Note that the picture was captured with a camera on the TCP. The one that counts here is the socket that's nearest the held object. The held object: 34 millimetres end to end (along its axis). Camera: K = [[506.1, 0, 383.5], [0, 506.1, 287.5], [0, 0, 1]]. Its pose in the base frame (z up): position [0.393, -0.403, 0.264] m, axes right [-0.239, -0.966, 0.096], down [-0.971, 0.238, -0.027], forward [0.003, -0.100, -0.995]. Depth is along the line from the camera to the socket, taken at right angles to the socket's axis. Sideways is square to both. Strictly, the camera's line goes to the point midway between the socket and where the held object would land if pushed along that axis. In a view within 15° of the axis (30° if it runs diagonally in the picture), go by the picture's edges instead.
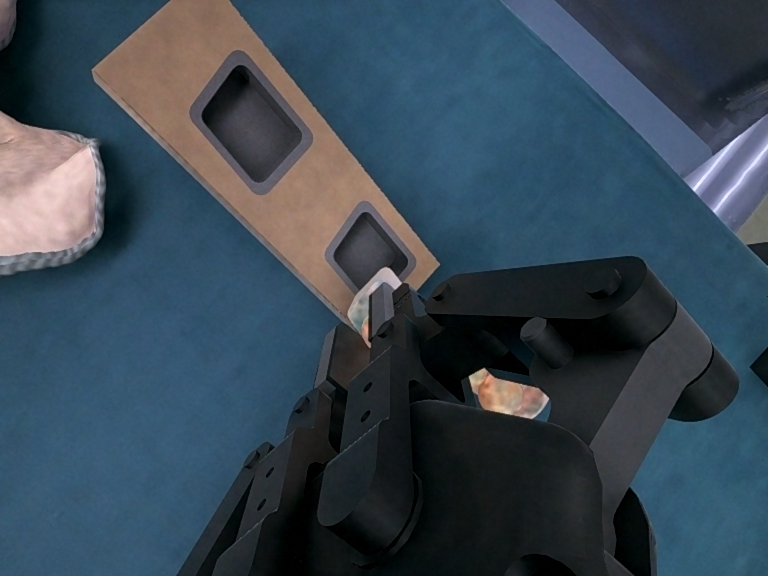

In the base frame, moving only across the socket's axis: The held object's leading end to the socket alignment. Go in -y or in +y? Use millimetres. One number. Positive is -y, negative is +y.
0.2
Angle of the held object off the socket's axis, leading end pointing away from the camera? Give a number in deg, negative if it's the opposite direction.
28
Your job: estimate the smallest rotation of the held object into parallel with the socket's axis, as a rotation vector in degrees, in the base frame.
[30, -6, 10]
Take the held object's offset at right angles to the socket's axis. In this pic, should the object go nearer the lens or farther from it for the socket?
Nearer
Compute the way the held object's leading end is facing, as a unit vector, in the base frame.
[0.26, -0.25, -0.93]
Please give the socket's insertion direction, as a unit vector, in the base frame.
[0.35, 0.30, -0.89]
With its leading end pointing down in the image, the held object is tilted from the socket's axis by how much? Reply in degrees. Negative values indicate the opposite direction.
-17
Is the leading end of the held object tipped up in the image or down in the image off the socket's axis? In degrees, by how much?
17 deg up
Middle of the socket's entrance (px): (369, 258)
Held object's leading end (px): (388, 307)
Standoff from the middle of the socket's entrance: 9.3 mm
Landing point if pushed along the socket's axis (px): (378, 301)
